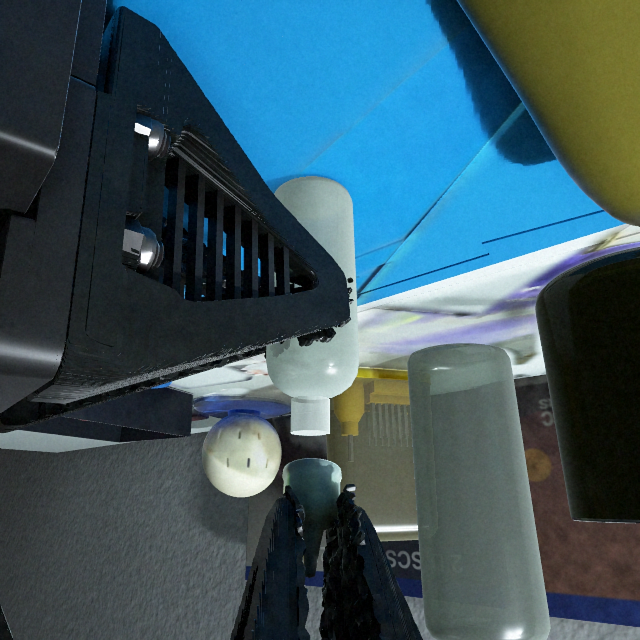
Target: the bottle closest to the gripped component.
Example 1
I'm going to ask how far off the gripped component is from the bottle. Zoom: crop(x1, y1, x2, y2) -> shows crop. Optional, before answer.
crop(190, 350, 430, 590)
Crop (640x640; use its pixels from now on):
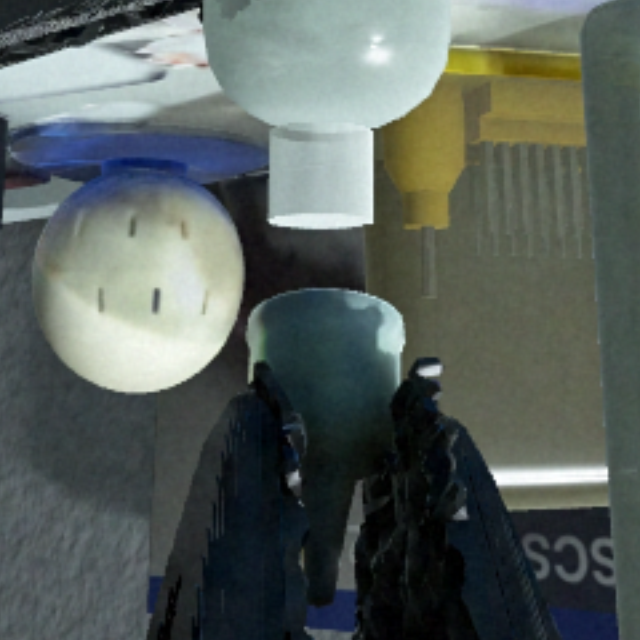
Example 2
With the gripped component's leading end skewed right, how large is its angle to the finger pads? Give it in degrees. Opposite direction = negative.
0
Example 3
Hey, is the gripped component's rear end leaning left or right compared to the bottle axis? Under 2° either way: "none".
none
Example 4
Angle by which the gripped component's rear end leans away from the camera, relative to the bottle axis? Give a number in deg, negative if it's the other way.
-22
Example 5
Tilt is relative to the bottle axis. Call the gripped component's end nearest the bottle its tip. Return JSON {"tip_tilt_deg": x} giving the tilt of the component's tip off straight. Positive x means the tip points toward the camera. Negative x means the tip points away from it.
{"tip_tilt_deg": -22}
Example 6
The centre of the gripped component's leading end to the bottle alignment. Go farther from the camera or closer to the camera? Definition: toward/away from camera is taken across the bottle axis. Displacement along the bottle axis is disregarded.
farther
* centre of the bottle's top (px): (320, 221)
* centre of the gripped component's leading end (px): (325, 325)
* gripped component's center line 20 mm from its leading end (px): (321, 551)
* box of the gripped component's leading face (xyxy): [247, 287, 404, 359]
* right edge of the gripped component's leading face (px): (405, 326)
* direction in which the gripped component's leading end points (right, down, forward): [0.01, -0.73, 0.68]
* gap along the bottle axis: 10.6 mm
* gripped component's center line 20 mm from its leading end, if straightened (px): (325, 561)
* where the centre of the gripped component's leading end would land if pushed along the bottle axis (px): (325, 211)
